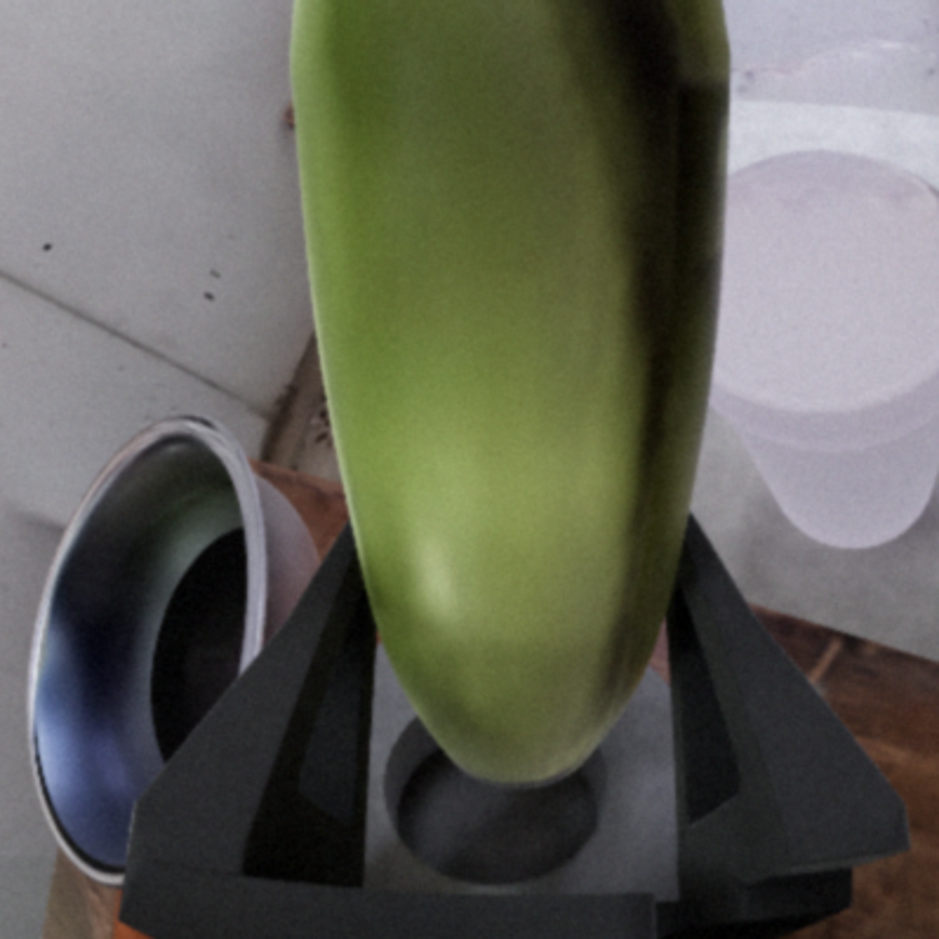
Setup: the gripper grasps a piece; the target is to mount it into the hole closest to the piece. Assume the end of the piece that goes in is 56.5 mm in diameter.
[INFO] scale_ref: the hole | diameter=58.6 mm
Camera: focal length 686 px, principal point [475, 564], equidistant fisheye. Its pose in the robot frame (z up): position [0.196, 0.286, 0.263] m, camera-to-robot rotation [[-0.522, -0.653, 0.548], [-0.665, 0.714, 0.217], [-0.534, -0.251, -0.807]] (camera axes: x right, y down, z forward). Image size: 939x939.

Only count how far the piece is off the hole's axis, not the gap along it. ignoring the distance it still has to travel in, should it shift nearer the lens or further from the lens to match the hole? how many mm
nearer the lens, 17 mm
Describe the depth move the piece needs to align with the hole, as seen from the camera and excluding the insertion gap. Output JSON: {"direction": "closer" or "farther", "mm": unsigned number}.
{"direction": "closer", "mm": 17}
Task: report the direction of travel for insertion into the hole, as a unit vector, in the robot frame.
[-0.08, 0.62, -0.78]
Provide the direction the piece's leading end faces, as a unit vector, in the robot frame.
[-0.13, 0.64, -0.76]
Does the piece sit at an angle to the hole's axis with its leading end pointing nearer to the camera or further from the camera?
nearer
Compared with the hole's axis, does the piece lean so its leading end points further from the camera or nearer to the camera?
nearer
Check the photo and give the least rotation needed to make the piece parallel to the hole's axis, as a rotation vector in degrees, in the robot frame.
[-2, -2, -2]
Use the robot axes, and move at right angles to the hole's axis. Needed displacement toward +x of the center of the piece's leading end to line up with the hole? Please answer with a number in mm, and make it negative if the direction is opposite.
-10
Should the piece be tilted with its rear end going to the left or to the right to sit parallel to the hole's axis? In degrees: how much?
0 degrees
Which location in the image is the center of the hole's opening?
[495, 778]
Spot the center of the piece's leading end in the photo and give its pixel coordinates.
[519, 719]
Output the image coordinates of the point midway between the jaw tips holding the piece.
[520, 524]
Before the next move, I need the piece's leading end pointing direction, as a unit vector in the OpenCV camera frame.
[0.05, 0.73, 0.68]
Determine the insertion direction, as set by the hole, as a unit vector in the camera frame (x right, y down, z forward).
[0.04, 0.69, 0.72]
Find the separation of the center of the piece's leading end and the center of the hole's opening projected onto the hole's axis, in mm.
3 mm
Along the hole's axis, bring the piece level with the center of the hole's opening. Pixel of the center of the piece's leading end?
[518, 724]
